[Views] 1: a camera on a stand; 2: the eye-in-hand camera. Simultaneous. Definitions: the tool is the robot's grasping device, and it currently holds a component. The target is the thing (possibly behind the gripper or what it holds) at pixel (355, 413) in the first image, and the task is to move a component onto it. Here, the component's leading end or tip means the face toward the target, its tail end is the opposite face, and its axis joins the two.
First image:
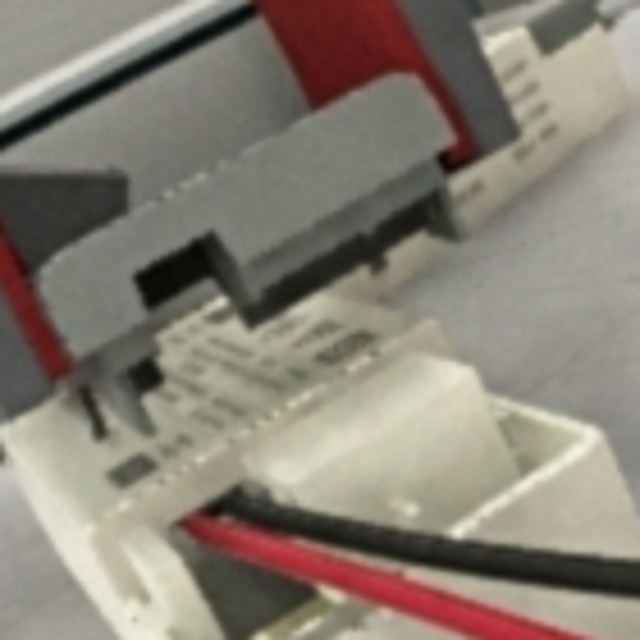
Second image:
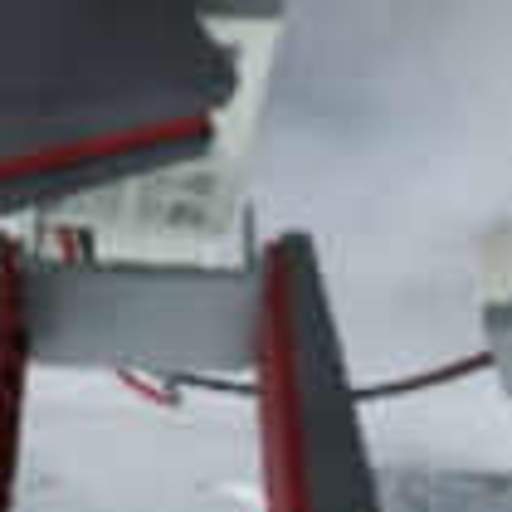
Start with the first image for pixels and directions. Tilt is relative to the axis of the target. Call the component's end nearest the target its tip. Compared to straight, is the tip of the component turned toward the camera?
Yes
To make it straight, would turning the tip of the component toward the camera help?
No
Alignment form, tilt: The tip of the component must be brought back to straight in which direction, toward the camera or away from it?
The tip must be brought back 10° away from the camera.
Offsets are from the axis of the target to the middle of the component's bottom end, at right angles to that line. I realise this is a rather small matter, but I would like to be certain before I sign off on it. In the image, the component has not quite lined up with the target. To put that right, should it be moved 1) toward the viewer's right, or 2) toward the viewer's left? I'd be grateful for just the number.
1
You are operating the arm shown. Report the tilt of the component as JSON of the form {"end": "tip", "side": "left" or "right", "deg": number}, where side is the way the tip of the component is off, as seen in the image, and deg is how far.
{"end": "tip", "side": "right", "deg": 3}
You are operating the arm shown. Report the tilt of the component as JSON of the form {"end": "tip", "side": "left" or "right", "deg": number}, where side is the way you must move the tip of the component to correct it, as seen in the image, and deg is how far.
{"end": "tip", "side": "left", "deg": 3}
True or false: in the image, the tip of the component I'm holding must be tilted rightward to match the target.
False
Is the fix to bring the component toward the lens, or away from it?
Toward the lens, 8 mm.
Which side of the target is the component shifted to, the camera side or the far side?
The far side, 8 mm.
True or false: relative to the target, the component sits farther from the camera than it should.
True
